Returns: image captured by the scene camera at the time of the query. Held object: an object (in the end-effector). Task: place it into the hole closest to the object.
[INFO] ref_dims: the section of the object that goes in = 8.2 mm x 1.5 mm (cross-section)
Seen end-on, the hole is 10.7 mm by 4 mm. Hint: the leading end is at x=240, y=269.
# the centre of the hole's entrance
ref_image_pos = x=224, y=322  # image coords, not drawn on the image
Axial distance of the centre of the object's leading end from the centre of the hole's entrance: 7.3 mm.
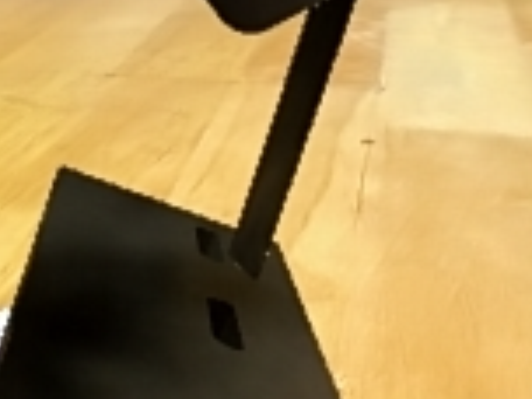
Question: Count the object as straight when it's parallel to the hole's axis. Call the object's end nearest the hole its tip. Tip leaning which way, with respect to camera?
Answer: Toward the camera.

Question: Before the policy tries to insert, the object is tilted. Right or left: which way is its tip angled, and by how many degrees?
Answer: Right, 9 degrees

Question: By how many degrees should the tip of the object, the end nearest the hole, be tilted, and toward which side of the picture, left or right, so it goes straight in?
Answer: 9° to the left

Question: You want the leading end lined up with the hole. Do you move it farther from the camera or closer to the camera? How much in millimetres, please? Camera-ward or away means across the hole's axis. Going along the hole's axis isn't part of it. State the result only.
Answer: Farther, 0.4 mm
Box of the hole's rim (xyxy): [206, 297, 244, 351]
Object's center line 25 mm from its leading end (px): x=312, y=49
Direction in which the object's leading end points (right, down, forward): [-0.28, 0.93, 0.24]
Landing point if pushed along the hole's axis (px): x=215, y=319
